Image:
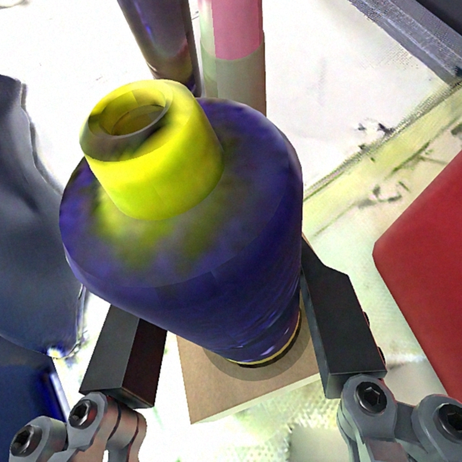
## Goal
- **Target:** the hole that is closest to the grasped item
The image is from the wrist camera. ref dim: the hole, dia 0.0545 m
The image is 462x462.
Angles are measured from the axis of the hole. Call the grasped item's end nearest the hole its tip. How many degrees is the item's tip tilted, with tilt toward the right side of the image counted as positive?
-6.4°
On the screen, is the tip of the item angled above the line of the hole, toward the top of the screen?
Yes
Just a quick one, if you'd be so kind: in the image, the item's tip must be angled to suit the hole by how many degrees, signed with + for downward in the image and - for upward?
+4.2°
